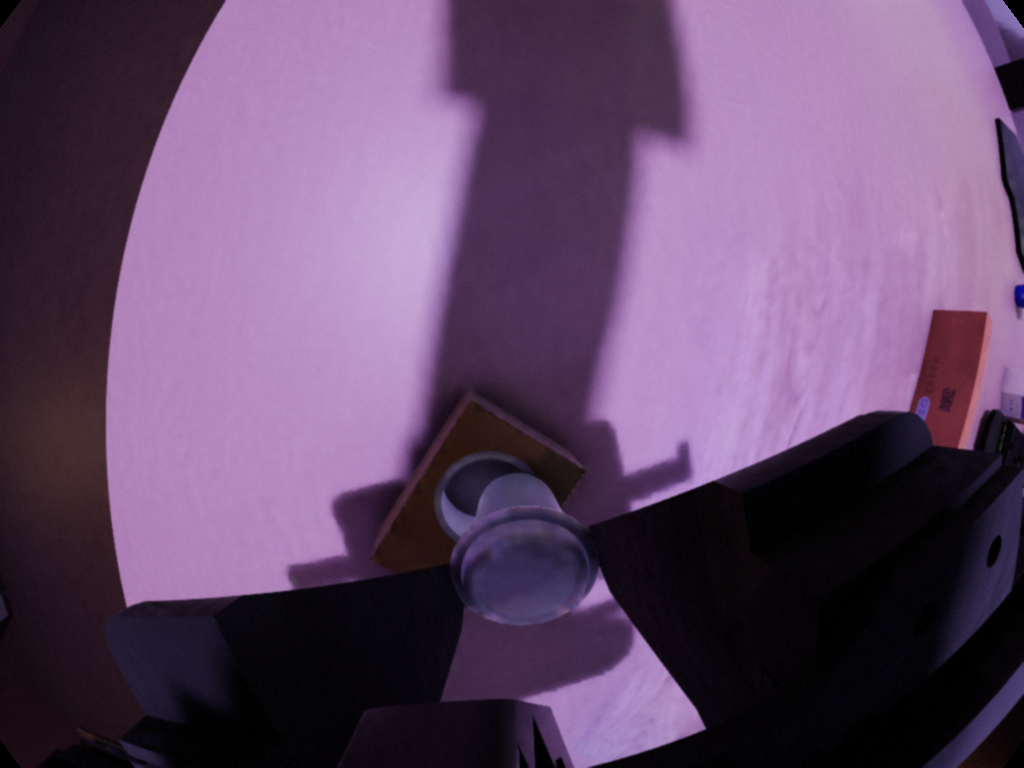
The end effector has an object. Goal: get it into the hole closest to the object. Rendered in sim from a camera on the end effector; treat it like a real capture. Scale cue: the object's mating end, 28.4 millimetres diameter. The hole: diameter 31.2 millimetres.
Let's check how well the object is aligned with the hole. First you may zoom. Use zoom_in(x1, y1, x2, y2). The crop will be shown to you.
zoom_in(400, 390, 650, 640)
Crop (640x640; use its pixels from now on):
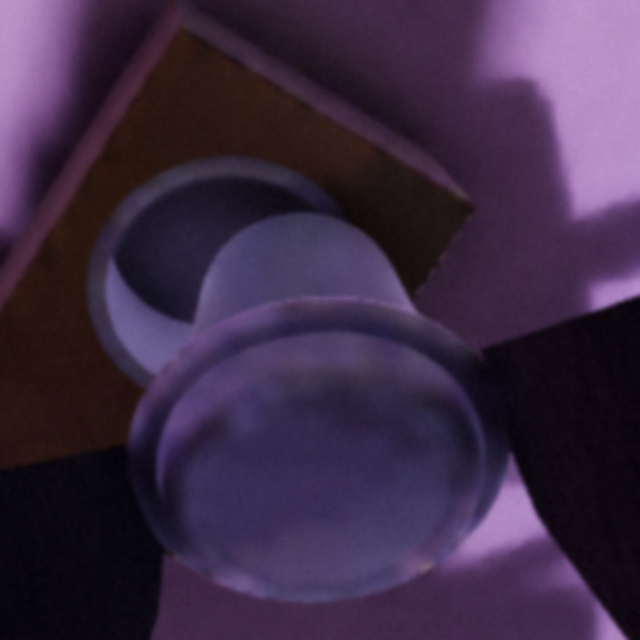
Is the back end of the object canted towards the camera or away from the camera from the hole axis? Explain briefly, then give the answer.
Leading end at (298, 294)
30 mm back along its center line: (316, 428)
If it were straight, that would be at (341, 407)
The difference has a component of 14.4 px away from the camera
At about 7.99 px/mm, that's 14.4 / 7.99 = 1.8 mm
Its back end leans asin(1.8 / 30) = 3° that way, so its leading end points towards the camera
So: away
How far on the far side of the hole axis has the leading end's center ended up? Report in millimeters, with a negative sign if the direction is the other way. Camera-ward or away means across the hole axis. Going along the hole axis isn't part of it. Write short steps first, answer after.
Leading end at (298, 294), hole at (227, 289)
Gap along the axis ≈ 1.5 mm
Pushed straight in, it lands at (297, 290)
Its miss has a component of 19.6 px away from the camera
Scale that way ≈ 6.98 px/mm
Offset = 19.6 / 6.98 = 2.8 mm
So: +2.8
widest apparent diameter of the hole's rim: 241 px
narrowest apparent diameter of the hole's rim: 217 px
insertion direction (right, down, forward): [-0.14, -0.13, 0.98]
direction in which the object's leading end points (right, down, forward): [-0.05, -0.22, 0.98]
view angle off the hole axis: 24 degrees
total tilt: 7 degrees
